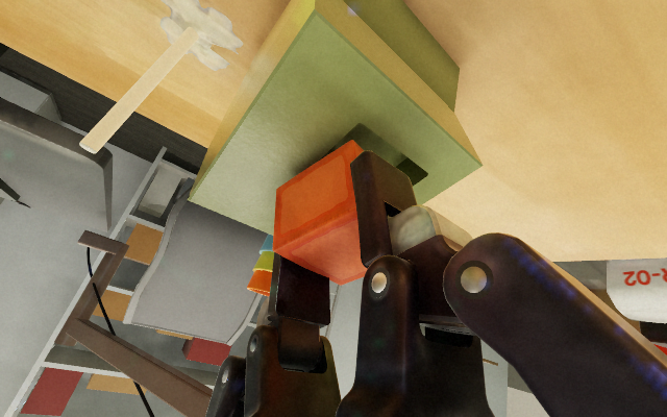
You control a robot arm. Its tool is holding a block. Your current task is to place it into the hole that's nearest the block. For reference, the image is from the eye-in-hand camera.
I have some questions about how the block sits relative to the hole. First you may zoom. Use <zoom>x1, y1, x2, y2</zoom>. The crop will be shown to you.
<zoom>130, 0, 460, 330</zoom>
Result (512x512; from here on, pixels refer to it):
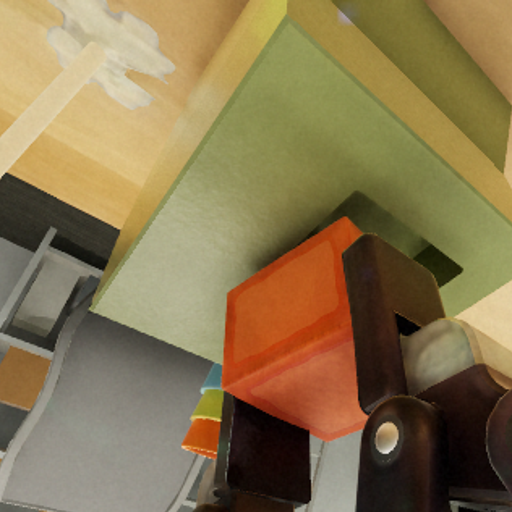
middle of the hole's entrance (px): (358, 278)
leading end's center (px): (330, 295)
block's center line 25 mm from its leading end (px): (338, 378)
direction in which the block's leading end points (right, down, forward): [-0.05, -0.78, 0.62]
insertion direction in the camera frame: [-0.02, -0.75, 0.66]
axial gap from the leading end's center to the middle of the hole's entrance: 5.4 mm
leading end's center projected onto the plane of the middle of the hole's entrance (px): (329, 280)
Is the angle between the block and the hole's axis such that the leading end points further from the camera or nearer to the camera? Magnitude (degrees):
nearer, 3°
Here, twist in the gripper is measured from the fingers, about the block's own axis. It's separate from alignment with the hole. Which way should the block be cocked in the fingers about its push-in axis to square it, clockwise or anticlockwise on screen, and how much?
anticlockwise, 11°
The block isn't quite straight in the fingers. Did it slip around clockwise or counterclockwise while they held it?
It slipped around clockwise, 11 degrees.
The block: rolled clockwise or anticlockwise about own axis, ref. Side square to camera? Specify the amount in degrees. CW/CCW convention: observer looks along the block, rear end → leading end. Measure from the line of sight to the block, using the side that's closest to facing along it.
anticlockwise, 35°
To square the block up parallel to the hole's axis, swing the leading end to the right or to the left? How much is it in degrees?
right, 1°
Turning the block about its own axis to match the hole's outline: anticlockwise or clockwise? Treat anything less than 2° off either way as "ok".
anticlockwise
